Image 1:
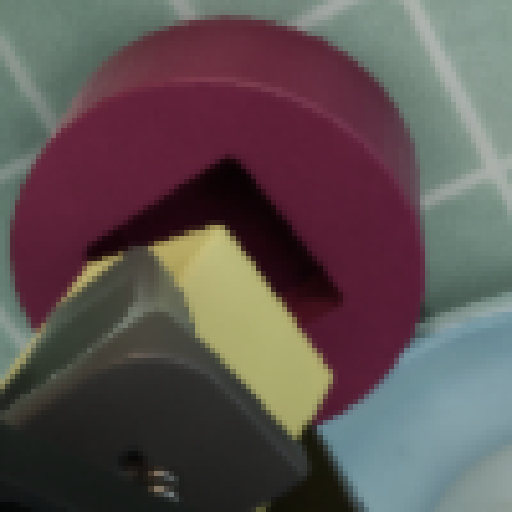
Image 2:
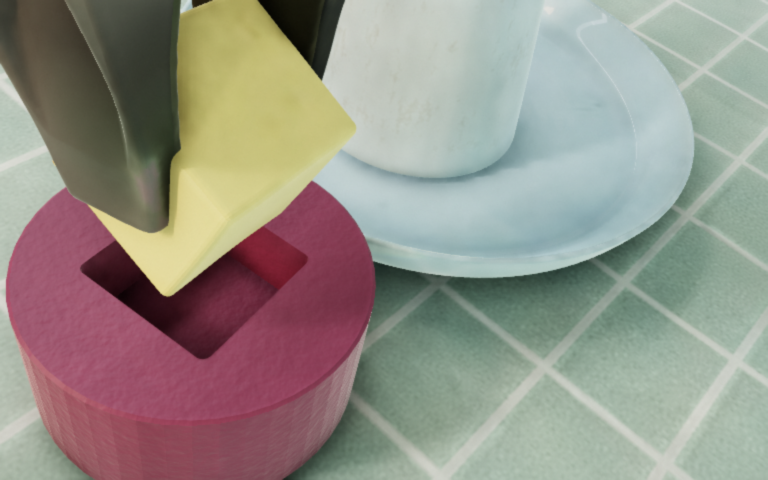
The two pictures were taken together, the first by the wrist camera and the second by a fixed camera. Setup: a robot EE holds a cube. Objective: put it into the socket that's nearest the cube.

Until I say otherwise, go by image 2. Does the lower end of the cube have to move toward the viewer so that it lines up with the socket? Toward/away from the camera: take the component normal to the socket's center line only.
yes
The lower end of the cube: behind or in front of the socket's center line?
behind
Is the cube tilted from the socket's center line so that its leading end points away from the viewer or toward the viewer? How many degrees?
away, 18.4°
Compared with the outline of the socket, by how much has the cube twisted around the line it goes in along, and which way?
Clockwise, 3.2°.
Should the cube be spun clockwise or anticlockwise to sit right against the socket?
anticlockwise
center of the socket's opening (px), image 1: [213, 275]
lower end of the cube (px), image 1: [208, 321]
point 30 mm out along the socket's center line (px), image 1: [191, 364]
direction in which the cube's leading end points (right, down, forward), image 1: [0.44, -0.63, 0.64]
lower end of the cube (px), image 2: [177, 186]
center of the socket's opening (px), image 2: [200, 264]
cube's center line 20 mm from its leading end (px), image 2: [208, 137]
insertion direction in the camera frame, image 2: [-0.17, 0.67, 0.72]
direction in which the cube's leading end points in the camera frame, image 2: [-0.49, 0.39, 0.78]
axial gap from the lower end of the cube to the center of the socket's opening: 22.7 mm
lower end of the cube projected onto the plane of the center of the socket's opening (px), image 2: [180, 260]
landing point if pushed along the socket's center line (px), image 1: [223, 257]
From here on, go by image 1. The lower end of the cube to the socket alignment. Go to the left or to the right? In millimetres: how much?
left, 1.0 mm
